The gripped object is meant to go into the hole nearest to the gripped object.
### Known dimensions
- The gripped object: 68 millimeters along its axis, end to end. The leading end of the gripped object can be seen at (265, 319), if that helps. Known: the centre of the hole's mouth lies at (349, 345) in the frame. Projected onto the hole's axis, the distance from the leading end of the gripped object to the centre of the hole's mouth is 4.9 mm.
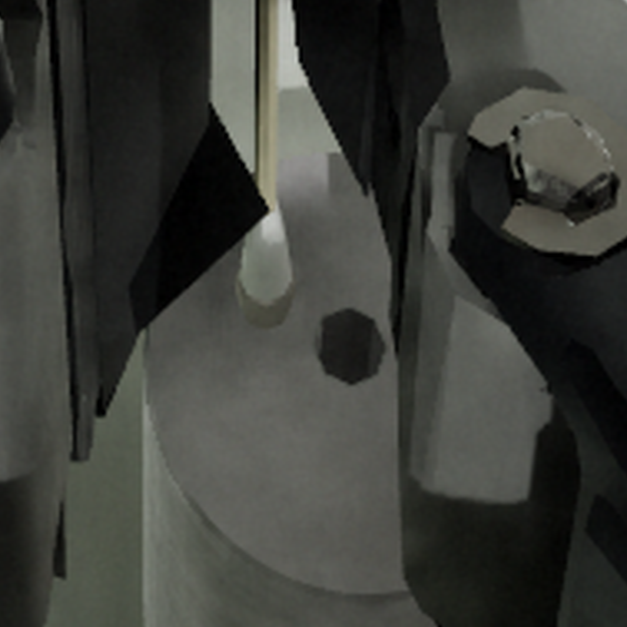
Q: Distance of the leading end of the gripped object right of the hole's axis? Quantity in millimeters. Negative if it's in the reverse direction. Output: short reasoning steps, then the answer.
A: Leading end at (265, 319), hole at (349, 345)
Gap along the axis ≈ 4.9 mm
Pushed straight in, it lands at (263, 348)
Its miss has a component of 86.0 px left
Scale that way ≈ 10.51 px/mm
Offset = 86.0 / 10.51 = 8.2 mm
Answer: -8.2

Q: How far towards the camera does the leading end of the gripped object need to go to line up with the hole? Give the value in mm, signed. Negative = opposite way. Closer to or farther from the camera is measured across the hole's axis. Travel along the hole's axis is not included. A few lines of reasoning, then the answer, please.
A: Leading end at (265, 319), hole at (349, 345)
Gap along the axis ≈ 4.9 mm
Pushed straight in, it lands at (263, 348)
Its miss has a component of 17.5 px towards the camera
Scale that way ≈ 11.14 px/mm
Offset = 17.5 / 11.14 = 1.6 mm
Answer: -1.6

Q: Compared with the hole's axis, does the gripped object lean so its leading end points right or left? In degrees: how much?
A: Right, 4 degrees

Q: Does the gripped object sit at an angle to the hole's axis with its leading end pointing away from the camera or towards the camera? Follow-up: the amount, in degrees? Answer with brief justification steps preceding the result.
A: If it were straight, the gripped object would be seen about 28° from end-on
It's seen about 42° from end-on
Its back end leans 42 - 28 = 14° away from the camera, so its leading end points towards the camera
Answer: Towards, 14 degrees

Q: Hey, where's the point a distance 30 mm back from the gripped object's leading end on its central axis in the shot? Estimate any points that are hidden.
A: (267, 47)

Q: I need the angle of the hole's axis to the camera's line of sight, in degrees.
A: 28 degrees

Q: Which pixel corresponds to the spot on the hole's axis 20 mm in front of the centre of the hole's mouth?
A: (364, 220)

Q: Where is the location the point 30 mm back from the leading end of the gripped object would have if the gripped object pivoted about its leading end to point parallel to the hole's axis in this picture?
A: (279, 116)
